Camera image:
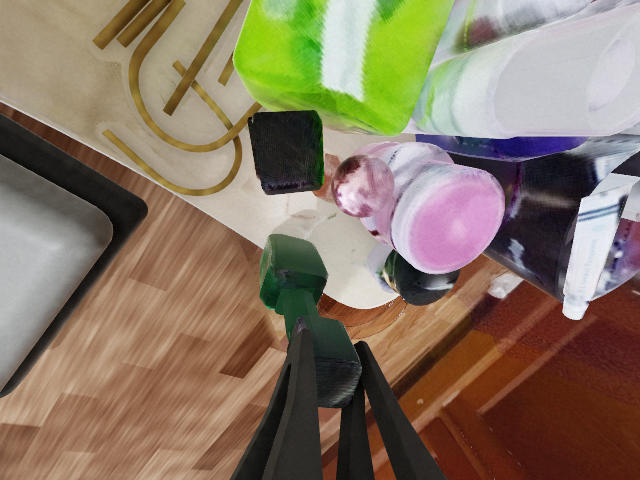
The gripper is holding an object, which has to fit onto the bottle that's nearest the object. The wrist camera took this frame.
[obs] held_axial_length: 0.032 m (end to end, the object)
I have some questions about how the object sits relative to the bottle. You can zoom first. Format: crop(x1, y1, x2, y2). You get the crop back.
crop(250, 280, 400, 430)
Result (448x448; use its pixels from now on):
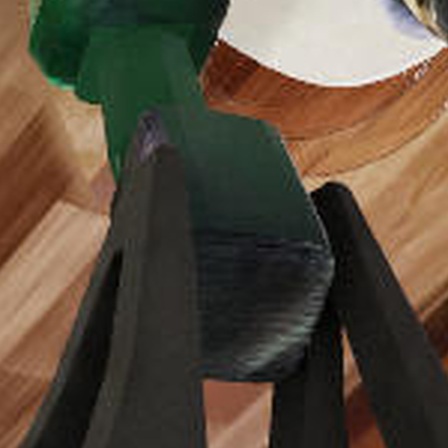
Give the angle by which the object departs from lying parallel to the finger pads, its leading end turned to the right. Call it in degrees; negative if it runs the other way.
2
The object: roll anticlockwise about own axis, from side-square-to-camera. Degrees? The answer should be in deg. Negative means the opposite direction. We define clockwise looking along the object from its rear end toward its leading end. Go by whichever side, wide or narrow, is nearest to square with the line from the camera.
-31
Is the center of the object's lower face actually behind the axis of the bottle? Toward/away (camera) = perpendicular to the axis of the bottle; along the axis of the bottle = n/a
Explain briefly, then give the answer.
Leading end at (197, 177), bottle at (164, 158)
Gap along the axis ≈ 9.4 mm
Pushed straight on, it lands at (187, 141)
Its miss has a component of 10.4 px toward the viewer
Scale that way ≈ 3.43 px/mm
Offset = 10.4 / 3.43 = 3.0 mm
Answer: No
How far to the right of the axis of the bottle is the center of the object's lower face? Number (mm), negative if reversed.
5.4
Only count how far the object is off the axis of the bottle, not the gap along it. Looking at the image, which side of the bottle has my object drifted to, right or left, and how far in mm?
Right, 5.4 mm
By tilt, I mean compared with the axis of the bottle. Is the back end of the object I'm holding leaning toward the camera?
Yes.
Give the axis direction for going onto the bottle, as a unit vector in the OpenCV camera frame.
[-0.23, -0.43, 0.87]
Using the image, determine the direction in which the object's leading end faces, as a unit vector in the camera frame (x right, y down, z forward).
[-0.20, -0.22, 0.96]
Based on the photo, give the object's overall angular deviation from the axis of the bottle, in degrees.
13
